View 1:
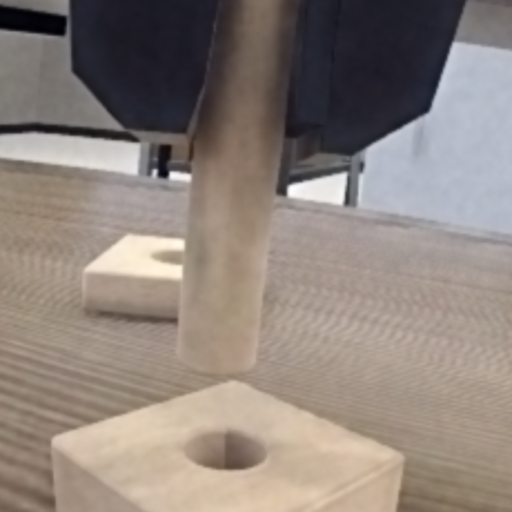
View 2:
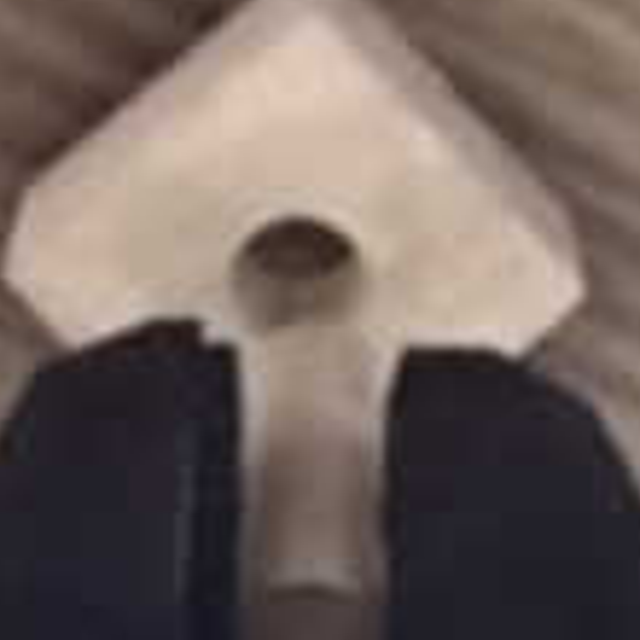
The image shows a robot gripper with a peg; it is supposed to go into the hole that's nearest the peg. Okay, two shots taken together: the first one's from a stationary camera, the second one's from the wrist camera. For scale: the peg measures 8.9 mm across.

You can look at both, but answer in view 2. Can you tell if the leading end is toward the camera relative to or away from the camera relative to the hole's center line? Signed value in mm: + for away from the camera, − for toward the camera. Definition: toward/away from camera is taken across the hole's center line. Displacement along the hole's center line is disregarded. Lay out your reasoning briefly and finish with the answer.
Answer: View 2: leading end at [319, 380], hole at [298, 286]
View 1: leading end at [215, 361], hole at [225, 446]
Let g be the gap along the axis, d the offset away from view 2's camera, and s the offset to the right in view 2
s ≈ 1.5 mm
In view 2 it looks 6.2 mm out along the axis: 0.36 g + 0.93 d - 0.01 s = 6.2
In view 1 it looks 9.4 mm out along the axis: 0.88 g + 0.47 d - 0.02 s = 9.4
Solving: g = 9.0 mm, d = 3.2 mm
Answer: 3.2
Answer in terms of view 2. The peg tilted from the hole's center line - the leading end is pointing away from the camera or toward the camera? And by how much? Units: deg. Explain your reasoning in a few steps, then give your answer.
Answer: If it were straight, the peg would be seen about 23° from end-on
It's seen about 18° from end-on
Its rear end leans 23 - 18 = 5° toward the camera, so its leading end points away from the camera
Answer: 5° away
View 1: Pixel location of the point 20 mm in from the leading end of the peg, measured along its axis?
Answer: [233, 186]
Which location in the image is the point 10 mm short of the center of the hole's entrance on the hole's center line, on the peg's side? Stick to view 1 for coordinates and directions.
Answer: [230, 364]
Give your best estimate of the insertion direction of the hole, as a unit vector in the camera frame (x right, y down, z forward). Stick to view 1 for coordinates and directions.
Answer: [-0.15, 0.94, 0.30]
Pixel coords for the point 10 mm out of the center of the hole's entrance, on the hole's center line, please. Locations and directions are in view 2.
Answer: [297, 341]
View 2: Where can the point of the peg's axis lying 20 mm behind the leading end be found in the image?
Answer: [315, 485]
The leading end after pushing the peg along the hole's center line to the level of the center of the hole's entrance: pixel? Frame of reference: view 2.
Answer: [319, 329]
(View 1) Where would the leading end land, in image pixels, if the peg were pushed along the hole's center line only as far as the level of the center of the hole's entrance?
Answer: [212, 433]
